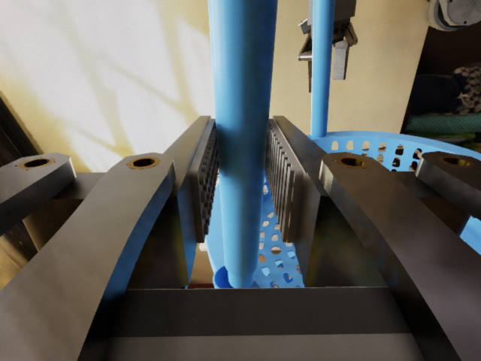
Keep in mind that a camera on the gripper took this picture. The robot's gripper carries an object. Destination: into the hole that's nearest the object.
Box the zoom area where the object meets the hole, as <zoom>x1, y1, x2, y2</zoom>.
<zoom>200, 210, 300, 310</zoom>
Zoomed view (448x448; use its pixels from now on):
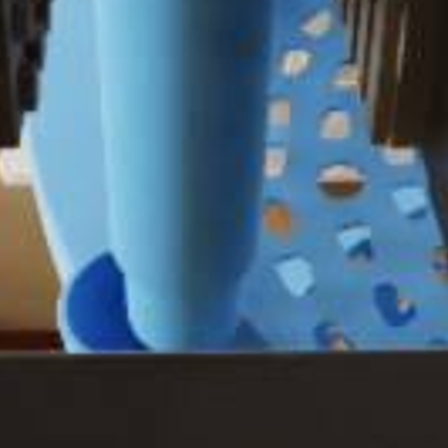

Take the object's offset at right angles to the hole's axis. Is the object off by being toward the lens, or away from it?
Toward the lens, 6.7 mm.

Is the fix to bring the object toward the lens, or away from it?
Away from the lens, 6.7 mm.

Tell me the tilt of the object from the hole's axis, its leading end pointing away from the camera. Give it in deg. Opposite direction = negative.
4

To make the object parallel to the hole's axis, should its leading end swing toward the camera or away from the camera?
toward

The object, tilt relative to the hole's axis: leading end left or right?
left

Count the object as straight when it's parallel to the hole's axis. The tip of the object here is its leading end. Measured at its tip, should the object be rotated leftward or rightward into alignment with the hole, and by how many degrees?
Rightward, 7°

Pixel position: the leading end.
(184, 307)

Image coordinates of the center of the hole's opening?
(128, 299)

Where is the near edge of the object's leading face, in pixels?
(198, 360)

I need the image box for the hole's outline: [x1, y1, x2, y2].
[67, 247, 189, 356]

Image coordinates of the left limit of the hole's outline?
(68, 317)

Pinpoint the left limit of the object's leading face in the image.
(128, 320)

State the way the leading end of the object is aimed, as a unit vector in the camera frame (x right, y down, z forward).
[0.00, 0.81, 0.59]

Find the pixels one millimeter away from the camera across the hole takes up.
5.5

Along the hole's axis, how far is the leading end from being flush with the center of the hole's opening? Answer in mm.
3.3 mm

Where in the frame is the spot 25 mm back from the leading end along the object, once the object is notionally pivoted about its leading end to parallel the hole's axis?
(159, 199)

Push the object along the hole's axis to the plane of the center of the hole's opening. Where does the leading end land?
(187, 320)
